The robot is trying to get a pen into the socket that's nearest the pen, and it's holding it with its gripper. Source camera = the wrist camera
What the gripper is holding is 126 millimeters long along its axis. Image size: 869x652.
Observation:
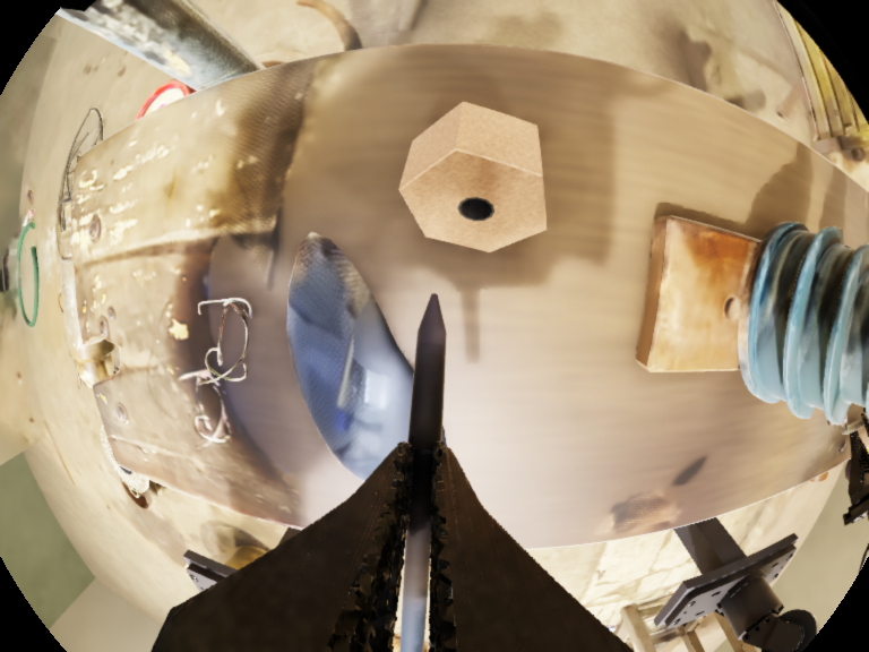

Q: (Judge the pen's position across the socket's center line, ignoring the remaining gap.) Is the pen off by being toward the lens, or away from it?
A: Away from the lens, 5.8 mm.
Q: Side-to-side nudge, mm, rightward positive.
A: 10.4 mm
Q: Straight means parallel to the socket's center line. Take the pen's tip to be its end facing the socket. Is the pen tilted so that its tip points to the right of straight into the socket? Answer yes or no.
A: no
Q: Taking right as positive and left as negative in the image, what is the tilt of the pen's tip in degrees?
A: -4.2°
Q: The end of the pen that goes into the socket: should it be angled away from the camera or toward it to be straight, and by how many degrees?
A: Away from the camera, 3.4°
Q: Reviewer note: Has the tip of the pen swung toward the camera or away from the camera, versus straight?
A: The tip has swung 3.4° toward the camera.
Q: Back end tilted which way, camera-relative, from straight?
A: Away from the camera.
